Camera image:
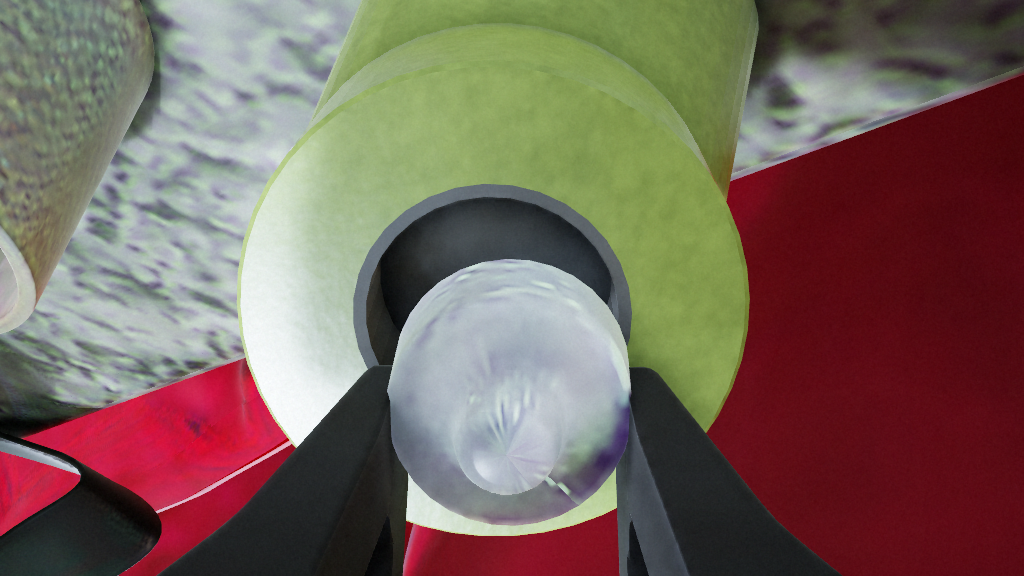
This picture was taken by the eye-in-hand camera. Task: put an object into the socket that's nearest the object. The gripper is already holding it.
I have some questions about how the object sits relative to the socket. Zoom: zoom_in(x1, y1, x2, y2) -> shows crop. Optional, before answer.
zoom_in(210, 26, 760, 576)
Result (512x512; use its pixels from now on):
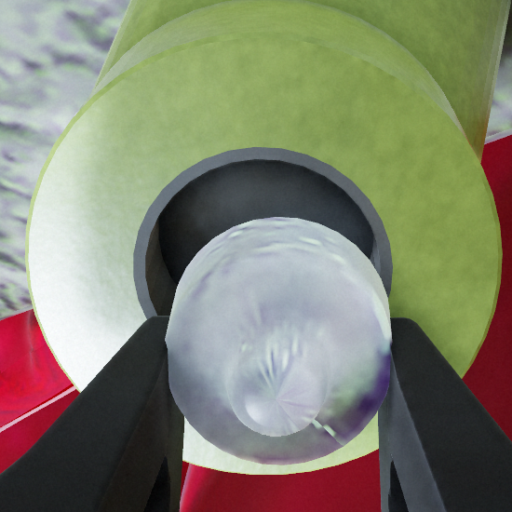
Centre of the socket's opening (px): [262, 272]
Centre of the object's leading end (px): [281, 317]
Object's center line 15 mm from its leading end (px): [277, 373]
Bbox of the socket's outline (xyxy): [145, 159, 380, 377]
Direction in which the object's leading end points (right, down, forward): [0.02, -0.28, 0.96]
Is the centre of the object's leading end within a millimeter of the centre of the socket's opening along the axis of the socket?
No
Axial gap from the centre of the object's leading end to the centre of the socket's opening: 0.012 m
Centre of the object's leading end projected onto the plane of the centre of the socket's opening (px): [283, 273]
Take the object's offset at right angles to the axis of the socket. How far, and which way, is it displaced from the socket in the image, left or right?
2 mm right
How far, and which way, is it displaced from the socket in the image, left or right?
2 mm right
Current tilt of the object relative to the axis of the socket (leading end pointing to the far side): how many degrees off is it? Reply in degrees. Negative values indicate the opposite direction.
+4.7
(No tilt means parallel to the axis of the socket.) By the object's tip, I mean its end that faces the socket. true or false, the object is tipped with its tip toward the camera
false
